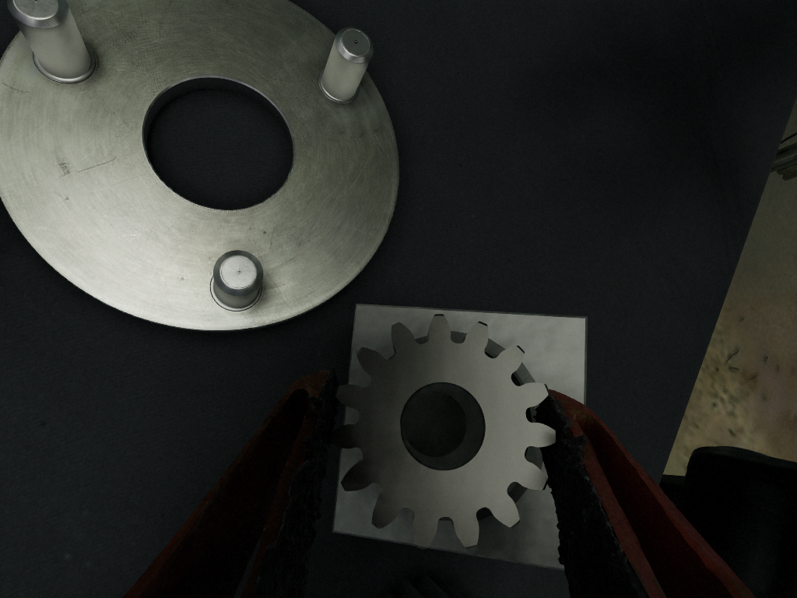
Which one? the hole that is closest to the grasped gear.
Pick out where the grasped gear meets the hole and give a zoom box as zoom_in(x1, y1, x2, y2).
zoom_in(300, 290, 600, 590)
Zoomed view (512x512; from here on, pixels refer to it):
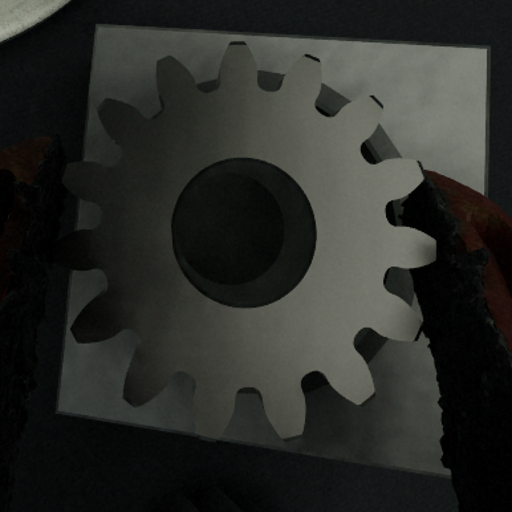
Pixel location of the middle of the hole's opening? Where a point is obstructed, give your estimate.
(260, 227)
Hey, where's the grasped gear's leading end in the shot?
(229, 227)
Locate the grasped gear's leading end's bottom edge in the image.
(232, 392)
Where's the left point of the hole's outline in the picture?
(125, 225)
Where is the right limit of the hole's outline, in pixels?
(405, 229)
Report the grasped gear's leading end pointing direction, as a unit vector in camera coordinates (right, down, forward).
[0.02, 0.25, 0.97]
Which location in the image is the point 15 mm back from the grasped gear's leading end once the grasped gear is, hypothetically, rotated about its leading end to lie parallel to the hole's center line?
(215, 237)
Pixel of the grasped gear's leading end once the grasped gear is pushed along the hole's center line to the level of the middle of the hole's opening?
(240, 220)
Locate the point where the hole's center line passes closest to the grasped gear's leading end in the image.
(252, 235)
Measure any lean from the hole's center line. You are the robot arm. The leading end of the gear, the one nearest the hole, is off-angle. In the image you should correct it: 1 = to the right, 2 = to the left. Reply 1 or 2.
1
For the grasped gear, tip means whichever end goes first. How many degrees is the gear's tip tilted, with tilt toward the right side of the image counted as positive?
-10°
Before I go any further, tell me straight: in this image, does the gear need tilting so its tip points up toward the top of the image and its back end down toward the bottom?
Yes
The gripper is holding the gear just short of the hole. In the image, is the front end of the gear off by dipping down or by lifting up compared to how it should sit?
down
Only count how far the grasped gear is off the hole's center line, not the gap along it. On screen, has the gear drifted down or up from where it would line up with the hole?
Up
